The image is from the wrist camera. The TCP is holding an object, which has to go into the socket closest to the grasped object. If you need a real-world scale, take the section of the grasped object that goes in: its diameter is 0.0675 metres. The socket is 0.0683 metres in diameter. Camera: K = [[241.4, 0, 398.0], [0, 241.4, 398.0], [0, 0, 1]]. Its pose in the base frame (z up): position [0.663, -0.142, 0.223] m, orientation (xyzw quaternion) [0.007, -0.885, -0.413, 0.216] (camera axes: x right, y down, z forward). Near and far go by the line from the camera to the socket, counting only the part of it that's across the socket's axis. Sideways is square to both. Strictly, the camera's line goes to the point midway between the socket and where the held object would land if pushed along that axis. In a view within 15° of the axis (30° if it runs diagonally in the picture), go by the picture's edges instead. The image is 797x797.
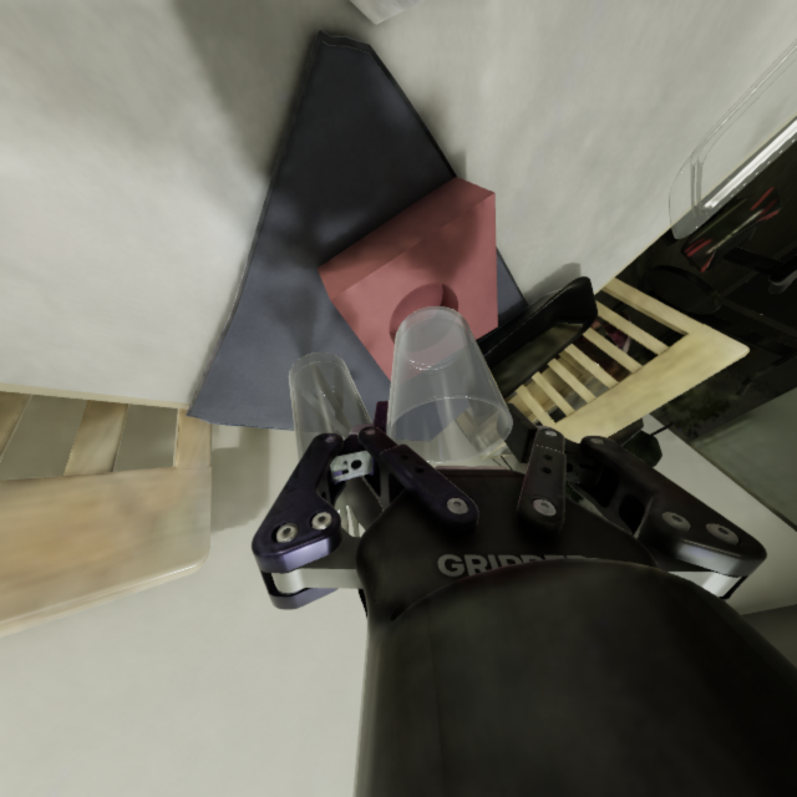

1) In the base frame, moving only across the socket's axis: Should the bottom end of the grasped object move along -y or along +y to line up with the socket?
-y
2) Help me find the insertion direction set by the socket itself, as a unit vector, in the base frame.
[0.00, 0.00, -1.00]
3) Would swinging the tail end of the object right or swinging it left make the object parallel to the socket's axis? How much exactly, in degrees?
16° right
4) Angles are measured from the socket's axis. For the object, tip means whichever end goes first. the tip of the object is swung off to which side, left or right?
right
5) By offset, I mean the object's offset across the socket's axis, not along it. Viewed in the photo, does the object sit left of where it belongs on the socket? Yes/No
Yes
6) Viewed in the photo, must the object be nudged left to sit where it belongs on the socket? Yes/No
No
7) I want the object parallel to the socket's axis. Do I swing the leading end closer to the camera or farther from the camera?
closer
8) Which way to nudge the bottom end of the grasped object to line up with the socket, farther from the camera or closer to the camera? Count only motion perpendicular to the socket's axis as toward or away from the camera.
closer
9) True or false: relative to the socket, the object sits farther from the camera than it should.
True
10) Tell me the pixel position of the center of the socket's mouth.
(424, 321)
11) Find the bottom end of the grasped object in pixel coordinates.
(431, 339)
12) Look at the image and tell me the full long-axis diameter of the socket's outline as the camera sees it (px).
79
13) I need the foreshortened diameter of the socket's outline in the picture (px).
56
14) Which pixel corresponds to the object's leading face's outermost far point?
(447, 362)
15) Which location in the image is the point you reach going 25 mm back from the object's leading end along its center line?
(435, 358)
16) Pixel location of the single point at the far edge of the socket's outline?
(439, 340)
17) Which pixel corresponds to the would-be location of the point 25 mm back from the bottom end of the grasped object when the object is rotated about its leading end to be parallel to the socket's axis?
(445, 357)
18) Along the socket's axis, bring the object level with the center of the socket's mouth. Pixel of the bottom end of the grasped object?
(422, 326)
